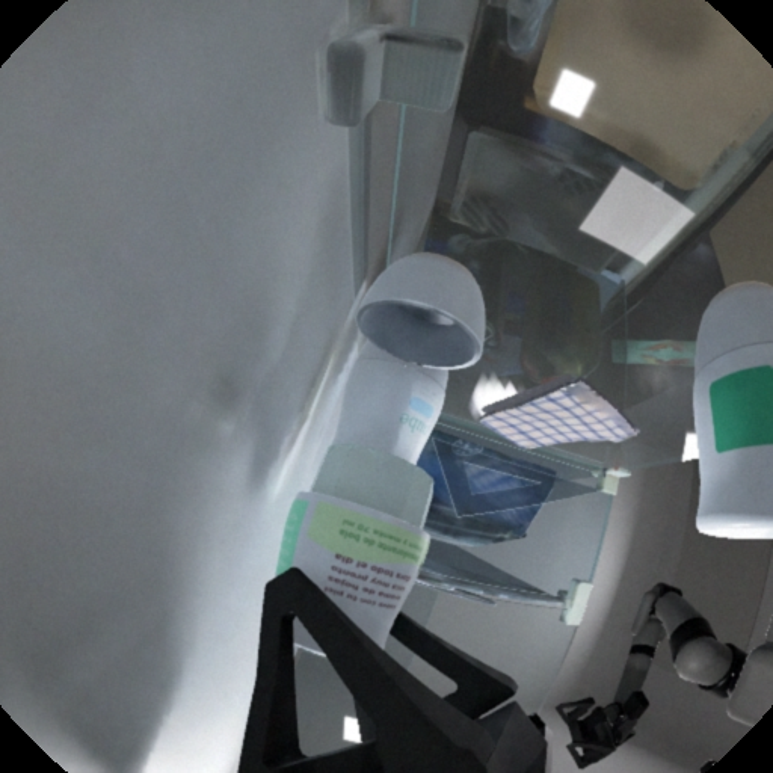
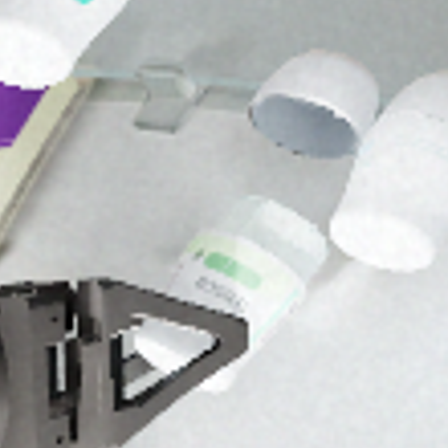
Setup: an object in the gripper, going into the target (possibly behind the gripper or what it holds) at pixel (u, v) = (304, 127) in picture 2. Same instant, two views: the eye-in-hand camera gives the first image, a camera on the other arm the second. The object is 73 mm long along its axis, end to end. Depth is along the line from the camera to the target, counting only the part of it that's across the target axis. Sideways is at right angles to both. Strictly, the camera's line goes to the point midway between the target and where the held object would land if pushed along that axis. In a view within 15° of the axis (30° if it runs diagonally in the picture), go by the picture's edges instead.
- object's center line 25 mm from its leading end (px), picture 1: (359, 527)
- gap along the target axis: 52.6 mm
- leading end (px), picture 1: (379, 469)
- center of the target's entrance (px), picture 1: (417, 339)
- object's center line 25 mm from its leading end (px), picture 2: (246, 272)
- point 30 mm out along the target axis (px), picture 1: (394, 407)
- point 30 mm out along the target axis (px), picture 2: (273, 181)
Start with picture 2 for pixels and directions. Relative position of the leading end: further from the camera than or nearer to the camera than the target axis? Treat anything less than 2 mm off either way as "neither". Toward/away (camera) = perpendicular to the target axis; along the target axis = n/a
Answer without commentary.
nearer
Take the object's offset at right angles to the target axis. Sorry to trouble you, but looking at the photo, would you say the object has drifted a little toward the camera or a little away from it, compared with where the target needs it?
toward
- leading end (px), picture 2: (283, 226)
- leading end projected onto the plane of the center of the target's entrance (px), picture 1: (417, 355)
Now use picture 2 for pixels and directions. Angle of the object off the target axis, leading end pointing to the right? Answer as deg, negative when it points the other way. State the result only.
11
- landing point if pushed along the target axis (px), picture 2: (337, 128)
